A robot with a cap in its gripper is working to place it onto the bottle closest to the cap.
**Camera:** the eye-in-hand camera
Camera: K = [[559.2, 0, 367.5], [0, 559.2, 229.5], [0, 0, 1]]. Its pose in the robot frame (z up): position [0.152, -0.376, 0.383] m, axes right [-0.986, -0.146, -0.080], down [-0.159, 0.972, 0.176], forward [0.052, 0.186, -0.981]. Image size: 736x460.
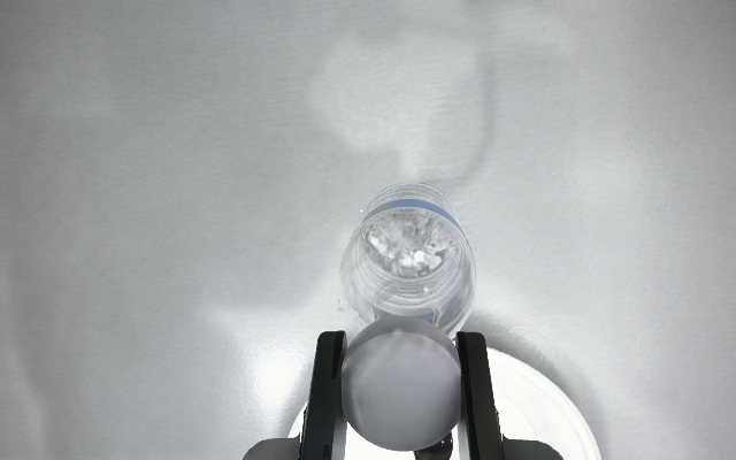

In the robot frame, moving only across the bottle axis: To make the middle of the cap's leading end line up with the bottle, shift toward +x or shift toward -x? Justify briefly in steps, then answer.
Move to the right ≈ 0.3 mm, along [-0.99, -0.12, 0.00]
Move away from the viewer ≈ 6.8 mm, along [-0.12, 0.99, 0.00]
x: 0.3 × -0.99 + 6.8 × -0.12 = -1.1 mm
Answer: -x
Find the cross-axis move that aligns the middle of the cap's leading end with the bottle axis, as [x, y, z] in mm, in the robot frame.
[-1.1, 6.7, 0.0]
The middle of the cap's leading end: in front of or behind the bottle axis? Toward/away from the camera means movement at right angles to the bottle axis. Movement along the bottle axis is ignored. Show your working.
Leading end at (402, 372), bottle at (405, 320)
Gap along the axis ≈ 57.3 mm
Pushed straight on, it lands at (405, 302)
Its miss has a component of 18.6 px toward the viewer
Scale that way ≈ 2.74 px/mm
Offset = 18.6 / 2.74 = 6.8 mm
Answer: in front
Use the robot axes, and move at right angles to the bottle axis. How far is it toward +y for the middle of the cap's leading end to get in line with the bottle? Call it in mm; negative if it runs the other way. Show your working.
Move to the right ≈ 0.3 mm, along [-0.99, -0.12, 0.00]
Move away from the viewer ≈ 6.8 mm, along [-0.12, 0.99, 0.00]
y: 0.3 × -0.12 + 6.8 × 0.99 = 6.7 mm
Answer: 6.7
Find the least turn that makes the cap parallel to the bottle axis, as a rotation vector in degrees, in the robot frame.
[-1, 0, 0]
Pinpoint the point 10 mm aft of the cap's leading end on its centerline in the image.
(401, 389)
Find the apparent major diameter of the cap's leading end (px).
120 px
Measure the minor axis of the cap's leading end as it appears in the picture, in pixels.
112 px
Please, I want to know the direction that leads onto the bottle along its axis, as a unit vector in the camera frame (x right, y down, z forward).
[0.08, -0.18, 0.98]
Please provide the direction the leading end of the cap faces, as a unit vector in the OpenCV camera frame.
[0.07, -0.16, 0.98]
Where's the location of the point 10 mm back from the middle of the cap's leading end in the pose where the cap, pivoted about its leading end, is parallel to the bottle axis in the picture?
(401, 390)
